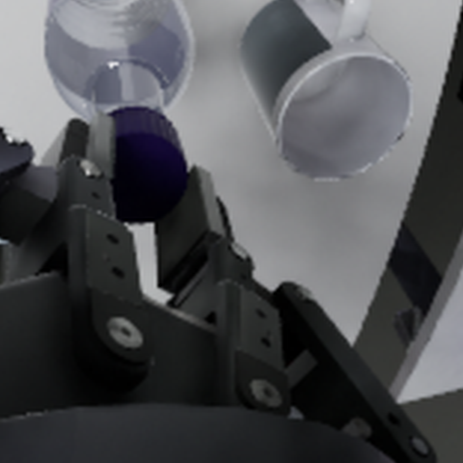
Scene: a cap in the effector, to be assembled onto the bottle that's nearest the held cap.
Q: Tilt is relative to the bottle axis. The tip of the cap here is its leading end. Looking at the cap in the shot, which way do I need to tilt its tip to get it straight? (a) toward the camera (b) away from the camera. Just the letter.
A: a
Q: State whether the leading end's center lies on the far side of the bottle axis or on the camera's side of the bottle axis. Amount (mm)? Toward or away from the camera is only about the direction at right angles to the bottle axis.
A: 0 mm
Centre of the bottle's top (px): (126, 96)
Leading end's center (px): (133, 148)
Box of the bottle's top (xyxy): [83, 58, 169, 132]
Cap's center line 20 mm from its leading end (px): (136, 173)
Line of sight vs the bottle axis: 30°
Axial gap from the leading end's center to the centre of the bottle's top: 34 mm
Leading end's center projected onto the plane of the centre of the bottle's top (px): (125, 95)
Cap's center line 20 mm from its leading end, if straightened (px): (138, 187)
